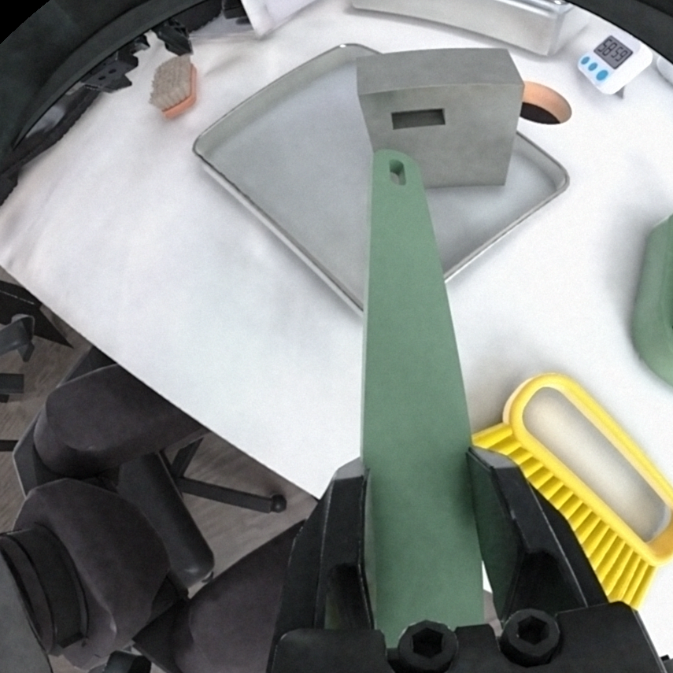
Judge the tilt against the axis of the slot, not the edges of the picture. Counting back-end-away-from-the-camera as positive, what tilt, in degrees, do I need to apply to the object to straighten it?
12.9 degrees
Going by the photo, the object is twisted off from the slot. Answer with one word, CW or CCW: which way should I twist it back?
CCW
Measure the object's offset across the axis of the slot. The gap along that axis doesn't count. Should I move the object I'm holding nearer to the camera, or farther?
I should move it nearer.
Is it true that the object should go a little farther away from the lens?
No
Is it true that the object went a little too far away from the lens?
Yes
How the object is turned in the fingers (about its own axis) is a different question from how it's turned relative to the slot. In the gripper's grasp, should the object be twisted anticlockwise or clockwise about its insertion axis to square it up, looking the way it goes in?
Anticlockwise
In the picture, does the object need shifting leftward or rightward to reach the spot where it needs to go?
It needs shifting rightward.
